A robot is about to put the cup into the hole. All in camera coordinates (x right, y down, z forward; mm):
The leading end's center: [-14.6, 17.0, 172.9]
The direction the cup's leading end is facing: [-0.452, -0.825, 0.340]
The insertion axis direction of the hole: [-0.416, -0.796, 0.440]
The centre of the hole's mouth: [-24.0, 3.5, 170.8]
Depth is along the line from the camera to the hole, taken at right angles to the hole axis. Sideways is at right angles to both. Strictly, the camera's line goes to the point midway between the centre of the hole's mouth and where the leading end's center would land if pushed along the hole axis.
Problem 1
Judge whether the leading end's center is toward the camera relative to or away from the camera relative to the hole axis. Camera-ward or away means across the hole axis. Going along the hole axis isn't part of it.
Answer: away
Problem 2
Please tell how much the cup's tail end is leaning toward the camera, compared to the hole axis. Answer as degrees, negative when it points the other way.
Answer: -6
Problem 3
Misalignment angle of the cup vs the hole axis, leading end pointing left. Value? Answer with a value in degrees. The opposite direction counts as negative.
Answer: 2
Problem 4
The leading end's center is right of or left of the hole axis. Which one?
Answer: right
